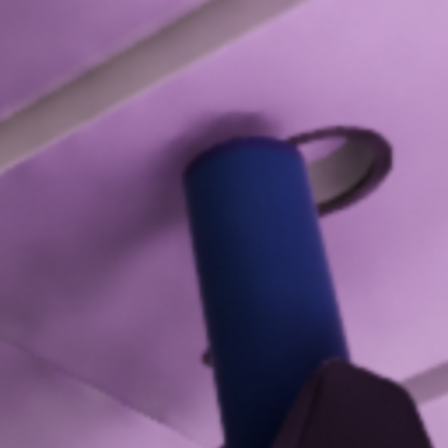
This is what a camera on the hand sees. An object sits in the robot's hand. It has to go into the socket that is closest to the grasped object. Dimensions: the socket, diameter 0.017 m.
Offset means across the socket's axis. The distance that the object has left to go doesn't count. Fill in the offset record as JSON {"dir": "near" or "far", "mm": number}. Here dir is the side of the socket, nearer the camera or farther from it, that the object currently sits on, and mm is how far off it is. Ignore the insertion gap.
{"dir": "near", "mm": 14}

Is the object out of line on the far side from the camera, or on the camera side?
On the camera side, 14 mm.

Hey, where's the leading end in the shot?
(243, 171)

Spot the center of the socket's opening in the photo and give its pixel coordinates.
(315, 176)

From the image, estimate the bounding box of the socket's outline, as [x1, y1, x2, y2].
[255, 137, 375, 212]

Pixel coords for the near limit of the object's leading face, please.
(230, 136)

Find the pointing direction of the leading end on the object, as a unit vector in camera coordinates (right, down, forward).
[-0.11, -0.83, 0.54]

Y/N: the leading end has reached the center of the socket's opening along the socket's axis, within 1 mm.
no

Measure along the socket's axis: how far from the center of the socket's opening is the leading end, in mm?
5 mm

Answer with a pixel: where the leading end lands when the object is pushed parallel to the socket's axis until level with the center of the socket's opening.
(234, 142)

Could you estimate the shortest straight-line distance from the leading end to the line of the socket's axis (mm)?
17 mm
